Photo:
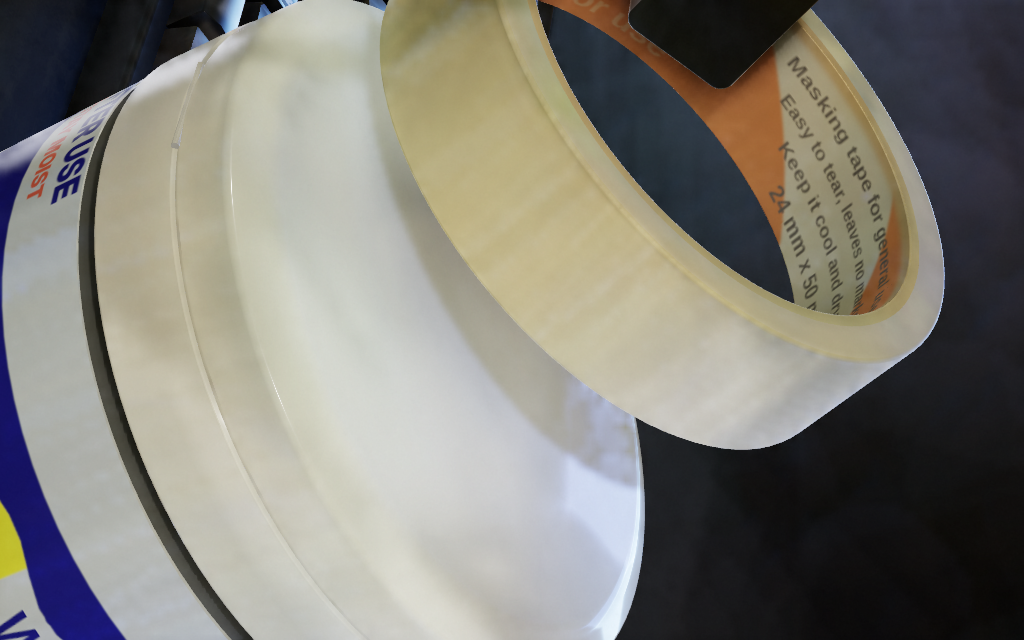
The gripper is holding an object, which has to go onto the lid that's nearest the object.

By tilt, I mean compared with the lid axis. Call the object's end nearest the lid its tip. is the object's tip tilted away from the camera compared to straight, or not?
yes
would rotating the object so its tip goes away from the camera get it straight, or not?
no
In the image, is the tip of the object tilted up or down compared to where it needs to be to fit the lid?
down
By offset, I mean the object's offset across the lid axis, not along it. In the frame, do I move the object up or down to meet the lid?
down
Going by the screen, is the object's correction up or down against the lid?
The correction is down on the screen.
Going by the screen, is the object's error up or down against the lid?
The error is up on the screen.
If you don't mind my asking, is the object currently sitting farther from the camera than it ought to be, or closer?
farther
